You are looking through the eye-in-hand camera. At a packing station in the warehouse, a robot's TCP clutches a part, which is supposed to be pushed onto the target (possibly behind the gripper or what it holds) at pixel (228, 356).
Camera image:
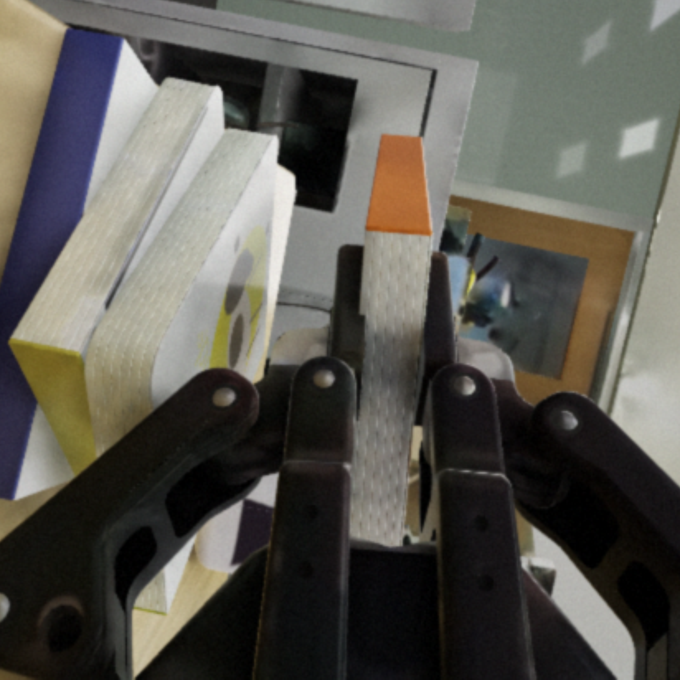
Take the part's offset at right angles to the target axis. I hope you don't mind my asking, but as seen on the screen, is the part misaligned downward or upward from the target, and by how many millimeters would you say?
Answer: Upward, 18 mm
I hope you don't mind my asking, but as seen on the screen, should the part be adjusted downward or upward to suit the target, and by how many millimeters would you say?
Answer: Downward, 18 mm
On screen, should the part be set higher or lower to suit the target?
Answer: lower
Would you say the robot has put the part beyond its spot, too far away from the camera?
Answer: Yes
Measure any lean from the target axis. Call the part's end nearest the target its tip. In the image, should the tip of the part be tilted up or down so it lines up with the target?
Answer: up
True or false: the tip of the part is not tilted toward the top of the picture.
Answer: True
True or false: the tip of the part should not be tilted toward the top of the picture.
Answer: False
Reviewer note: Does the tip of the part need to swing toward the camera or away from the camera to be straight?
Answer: The tip needs to swing 2° toward the camera.
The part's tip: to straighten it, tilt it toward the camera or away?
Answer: Toward, by 2°.
